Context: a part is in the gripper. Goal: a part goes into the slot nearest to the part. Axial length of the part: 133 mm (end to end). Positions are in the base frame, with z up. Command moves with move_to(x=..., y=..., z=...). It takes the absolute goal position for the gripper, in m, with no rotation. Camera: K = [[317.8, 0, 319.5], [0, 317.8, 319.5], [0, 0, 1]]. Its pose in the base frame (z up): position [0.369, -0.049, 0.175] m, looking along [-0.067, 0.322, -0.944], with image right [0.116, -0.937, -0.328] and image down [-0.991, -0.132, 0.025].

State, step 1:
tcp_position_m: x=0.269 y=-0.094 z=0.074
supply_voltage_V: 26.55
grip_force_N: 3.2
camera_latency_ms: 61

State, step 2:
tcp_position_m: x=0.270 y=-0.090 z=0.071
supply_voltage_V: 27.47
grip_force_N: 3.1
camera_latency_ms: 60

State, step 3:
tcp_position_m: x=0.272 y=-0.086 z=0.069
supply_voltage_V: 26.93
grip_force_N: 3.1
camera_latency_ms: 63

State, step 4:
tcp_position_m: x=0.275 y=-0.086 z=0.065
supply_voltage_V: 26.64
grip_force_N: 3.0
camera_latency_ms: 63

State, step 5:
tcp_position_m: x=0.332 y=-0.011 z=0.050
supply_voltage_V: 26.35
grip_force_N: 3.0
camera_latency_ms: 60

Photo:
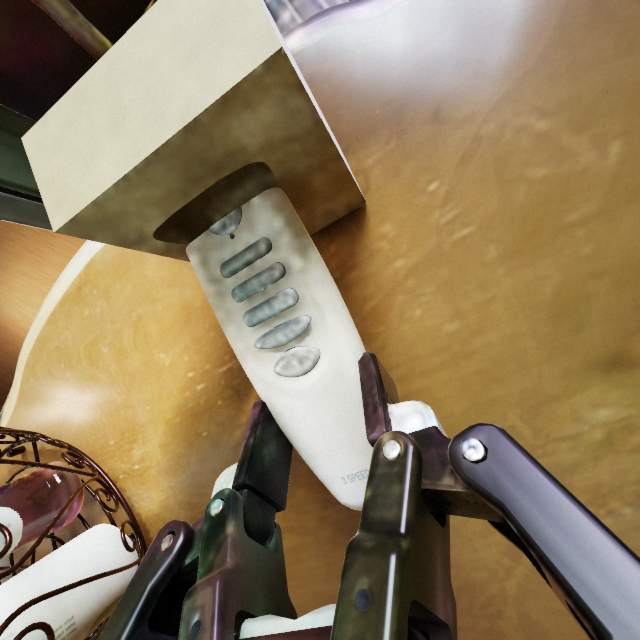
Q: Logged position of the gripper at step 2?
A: x=0.270 y=-0.090 z=0.071
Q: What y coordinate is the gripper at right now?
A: -0.011 m
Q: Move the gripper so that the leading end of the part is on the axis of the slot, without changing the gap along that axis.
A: move_to(x=0.332, y=-0.011, z=0.060)
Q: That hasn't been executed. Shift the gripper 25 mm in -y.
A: move_to(x=0.332, y=-0.036, z=0.050)
